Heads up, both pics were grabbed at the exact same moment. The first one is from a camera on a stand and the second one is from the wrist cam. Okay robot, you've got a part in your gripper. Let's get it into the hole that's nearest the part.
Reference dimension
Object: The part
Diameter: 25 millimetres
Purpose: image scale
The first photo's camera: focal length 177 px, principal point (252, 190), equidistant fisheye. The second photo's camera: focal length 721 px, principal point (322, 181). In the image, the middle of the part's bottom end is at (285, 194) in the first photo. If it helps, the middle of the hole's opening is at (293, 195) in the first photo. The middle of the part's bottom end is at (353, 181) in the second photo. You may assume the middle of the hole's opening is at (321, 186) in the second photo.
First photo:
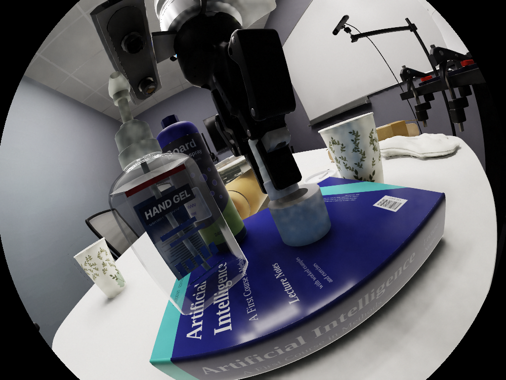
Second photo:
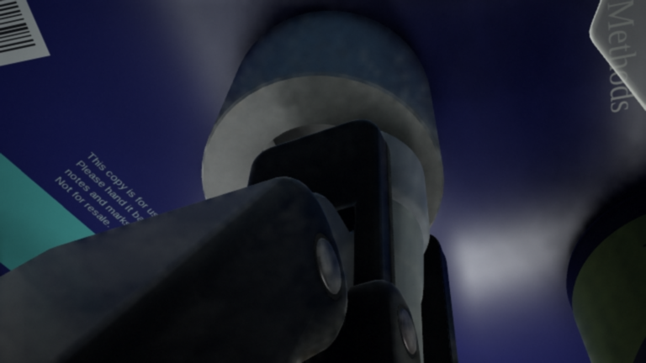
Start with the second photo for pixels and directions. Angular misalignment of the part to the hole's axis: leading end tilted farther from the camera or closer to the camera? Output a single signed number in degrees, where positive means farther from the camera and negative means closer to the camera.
-10

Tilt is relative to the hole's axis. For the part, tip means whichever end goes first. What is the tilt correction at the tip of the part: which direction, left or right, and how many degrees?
Right, 2°

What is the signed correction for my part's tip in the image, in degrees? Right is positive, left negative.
2°

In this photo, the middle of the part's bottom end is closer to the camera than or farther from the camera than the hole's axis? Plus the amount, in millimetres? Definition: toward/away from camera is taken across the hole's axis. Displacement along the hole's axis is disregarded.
Closer, 4 mm

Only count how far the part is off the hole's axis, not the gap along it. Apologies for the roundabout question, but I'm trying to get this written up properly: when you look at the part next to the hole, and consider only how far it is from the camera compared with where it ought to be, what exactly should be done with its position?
Move it farther from the camera
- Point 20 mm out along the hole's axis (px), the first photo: (284, 172)
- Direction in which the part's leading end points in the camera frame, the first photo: [0.41, 0.91, 0.01]
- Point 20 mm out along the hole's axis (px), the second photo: (313, 250)
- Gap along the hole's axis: 4 mm
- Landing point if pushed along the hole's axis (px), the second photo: (354, 169)
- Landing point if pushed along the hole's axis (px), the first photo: (287, 199)
